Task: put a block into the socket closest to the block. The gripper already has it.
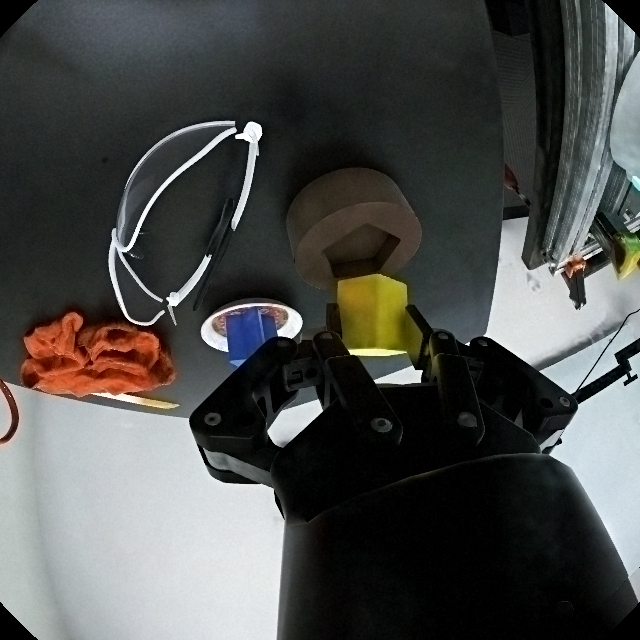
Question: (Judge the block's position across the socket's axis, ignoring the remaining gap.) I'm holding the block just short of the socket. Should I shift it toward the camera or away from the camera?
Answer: I should shift it toward the camera.
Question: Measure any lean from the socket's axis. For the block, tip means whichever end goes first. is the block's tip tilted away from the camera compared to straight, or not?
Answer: no
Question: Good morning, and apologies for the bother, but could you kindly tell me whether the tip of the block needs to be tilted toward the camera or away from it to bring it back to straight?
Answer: Away
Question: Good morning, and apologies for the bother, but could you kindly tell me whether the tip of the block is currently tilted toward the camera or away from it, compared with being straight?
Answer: Toward
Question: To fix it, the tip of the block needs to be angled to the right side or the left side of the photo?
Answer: It needs to be angled to the left side.
